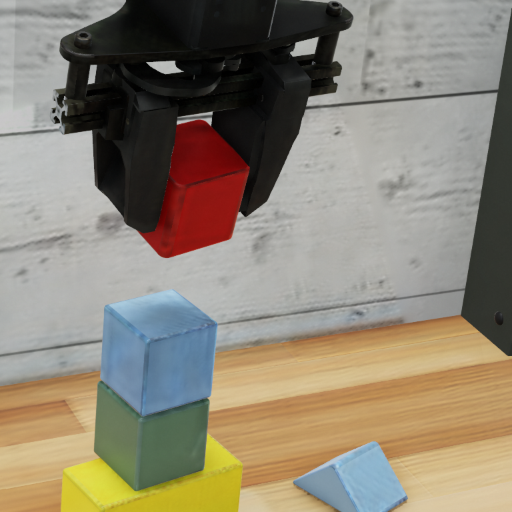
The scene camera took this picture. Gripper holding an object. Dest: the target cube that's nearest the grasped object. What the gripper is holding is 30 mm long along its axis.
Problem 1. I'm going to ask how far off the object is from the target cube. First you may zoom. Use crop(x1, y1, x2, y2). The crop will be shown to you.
crop(50, 110, 360, 420)
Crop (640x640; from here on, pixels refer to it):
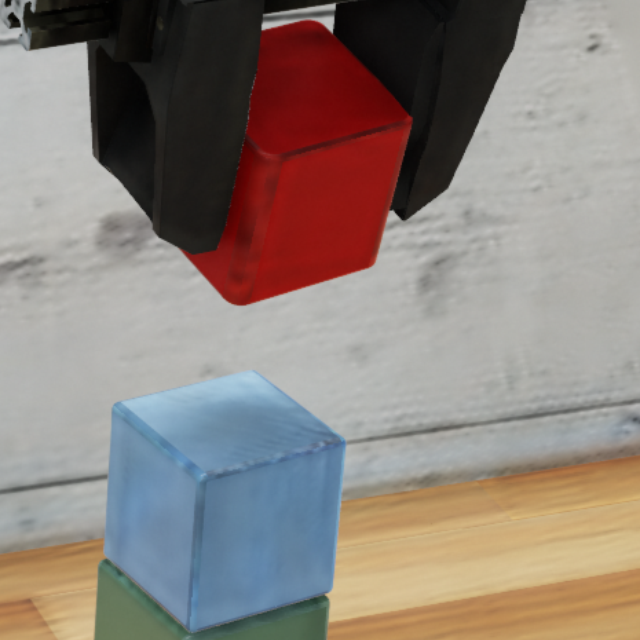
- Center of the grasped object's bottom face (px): (257, 234)
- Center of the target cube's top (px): (229, 419)
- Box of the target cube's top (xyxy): [108, 365, 350, 477]
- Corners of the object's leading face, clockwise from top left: (132, 201), (282, 160), (383, 266), (231, 312)
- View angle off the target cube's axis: 61.8°
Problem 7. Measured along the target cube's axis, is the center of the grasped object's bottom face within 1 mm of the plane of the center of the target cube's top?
No
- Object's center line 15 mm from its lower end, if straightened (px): (264, 148)
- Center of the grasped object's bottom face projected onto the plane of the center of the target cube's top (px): (242, 432)
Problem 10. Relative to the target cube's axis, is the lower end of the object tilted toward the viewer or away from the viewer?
Away
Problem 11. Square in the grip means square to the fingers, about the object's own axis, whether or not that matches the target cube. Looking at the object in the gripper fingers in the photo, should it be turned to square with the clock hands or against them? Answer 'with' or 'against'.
with
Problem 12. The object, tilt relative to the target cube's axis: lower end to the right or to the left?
Left
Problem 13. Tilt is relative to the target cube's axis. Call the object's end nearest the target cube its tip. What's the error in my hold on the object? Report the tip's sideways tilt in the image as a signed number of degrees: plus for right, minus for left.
-7.0°
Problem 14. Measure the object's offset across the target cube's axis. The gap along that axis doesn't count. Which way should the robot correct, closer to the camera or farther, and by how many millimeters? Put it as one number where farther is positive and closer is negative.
+4.2 mm
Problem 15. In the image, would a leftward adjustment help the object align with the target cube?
Yes
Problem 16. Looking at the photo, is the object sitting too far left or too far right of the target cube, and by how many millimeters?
Too far right, 2.4 mm
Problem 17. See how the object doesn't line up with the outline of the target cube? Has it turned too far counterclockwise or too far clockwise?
counterclockwise
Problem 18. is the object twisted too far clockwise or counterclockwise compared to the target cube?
counterclockwise
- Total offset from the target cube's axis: 4.8 mm
